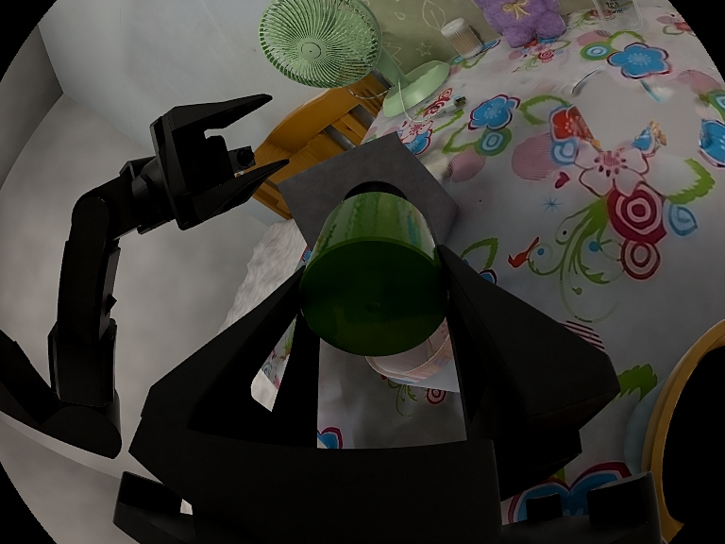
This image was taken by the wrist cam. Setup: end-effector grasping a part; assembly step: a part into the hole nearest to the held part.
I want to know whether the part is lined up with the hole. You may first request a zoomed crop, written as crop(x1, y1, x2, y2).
crop(270, 60, 510, 300)
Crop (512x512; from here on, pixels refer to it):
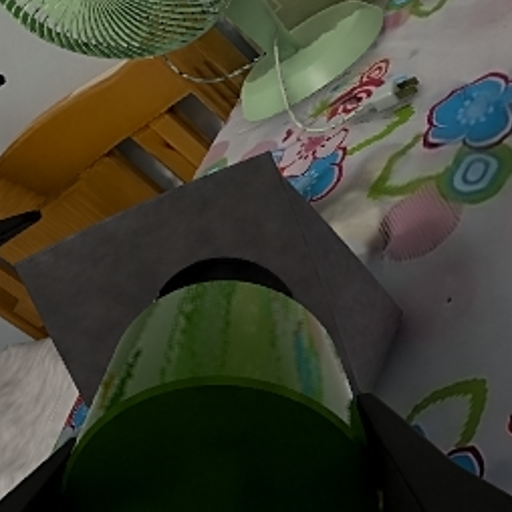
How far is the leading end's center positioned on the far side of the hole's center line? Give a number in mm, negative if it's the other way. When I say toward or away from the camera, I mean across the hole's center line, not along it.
-6.7
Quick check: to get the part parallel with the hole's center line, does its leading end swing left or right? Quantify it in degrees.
left, 1°
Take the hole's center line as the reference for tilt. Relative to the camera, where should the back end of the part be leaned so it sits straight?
Toward the camera
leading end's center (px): (226, 394)
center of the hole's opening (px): (225, 334)
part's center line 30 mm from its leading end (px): (223, 472)
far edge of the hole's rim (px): (223, 407)
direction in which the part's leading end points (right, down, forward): [0.06, -0.54, 0.84]
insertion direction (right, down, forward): [0.05, -0.46, 0.89]
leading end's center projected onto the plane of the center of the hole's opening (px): (227, 315)
